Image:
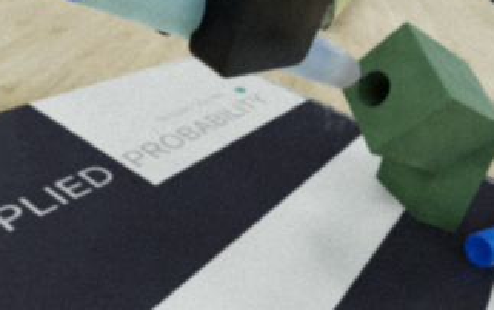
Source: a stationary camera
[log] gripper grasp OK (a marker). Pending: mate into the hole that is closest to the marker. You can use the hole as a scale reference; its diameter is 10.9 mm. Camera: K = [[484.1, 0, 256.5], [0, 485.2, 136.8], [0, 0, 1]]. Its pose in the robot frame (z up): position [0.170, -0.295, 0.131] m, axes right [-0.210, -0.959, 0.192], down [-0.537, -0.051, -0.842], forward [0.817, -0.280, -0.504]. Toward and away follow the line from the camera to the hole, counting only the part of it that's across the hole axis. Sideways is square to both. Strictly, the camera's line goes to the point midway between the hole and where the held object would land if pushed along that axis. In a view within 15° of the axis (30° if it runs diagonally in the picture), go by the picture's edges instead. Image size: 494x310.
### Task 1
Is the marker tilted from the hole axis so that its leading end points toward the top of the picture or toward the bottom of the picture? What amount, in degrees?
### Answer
1° up

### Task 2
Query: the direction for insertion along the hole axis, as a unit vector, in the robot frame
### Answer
[0.31, -0.88, -0.36]

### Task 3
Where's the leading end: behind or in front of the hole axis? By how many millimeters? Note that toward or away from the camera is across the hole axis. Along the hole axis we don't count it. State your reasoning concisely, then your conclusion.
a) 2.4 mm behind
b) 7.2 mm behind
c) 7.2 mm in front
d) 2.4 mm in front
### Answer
Leading end at (359, 78), hole at (373, 89)
Gap along the axis ≈ 11.2 mm
Pushed straight in, it lands at (381, 88)
Its miss has a component of 6.7 px toward the viewer
Scale that way ≈ 2.84 px/mm
Offset = 6.7 / 2.84 = 2.4 mm
So: d

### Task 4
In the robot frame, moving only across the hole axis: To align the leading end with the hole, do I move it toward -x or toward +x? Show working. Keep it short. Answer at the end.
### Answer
Move toward the bottom of the picture ≈ 1.0 mm, along [-0.24, 0.29, -0.93]
Move away from the viewer ≈ 2.4 mm, along [0.92, 0.37, -0.12]
x: 1.0 × -0.24 + 2.4 × 0.92 = 2.0 mm
So: +x

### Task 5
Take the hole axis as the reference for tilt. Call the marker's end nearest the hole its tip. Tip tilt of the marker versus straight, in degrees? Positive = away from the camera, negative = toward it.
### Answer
+19°

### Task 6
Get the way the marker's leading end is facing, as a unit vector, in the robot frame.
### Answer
[0.59, -0.72, -0.37]

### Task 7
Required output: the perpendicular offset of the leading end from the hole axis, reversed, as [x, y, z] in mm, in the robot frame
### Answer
[1.9, 1.2, -1.2]
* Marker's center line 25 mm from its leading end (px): (324, 63)
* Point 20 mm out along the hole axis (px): (331, 70)
